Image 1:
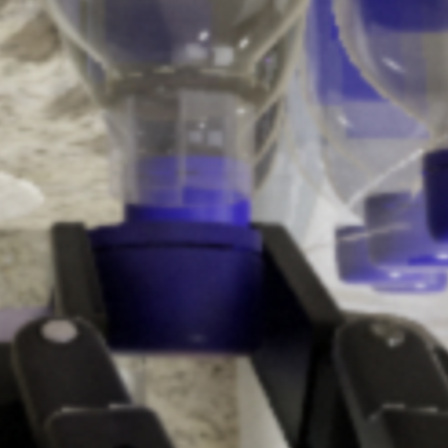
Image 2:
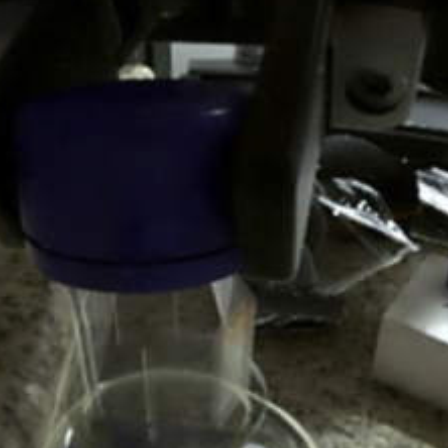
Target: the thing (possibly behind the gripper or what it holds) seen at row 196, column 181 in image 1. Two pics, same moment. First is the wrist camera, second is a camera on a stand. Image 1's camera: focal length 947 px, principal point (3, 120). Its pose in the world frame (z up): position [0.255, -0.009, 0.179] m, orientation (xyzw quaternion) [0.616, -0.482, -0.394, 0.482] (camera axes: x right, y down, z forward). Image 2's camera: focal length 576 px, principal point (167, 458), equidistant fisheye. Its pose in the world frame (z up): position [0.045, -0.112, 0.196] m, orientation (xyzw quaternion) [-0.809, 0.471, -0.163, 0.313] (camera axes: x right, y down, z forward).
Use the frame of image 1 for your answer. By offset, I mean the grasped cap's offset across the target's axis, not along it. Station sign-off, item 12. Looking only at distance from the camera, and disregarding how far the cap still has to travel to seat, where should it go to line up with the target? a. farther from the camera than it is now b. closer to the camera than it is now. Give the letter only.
a
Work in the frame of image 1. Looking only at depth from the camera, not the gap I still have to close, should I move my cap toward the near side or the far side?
Toward the far side.
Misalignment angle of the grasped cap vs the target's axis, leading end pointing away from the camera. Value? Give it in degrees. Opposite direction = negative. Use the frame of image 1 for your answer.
3
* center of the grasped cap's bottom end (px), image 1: (169, 236)
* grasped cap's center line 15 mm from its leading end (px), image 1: (171, 325)
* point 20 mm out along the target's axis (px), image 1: (183, 312)
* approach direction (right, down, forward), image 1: [0.02, -0.97, 0.22]
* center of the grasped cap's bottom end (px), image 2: (144, 238)
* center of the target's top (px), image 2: (160, 293)
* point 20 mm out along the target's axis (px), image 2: (154, 153)
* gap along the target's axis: 7.1 mm
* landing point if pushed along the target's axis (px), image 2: (147, 283)
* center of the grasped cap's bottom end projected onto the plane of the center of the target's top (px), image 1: (168, 194)
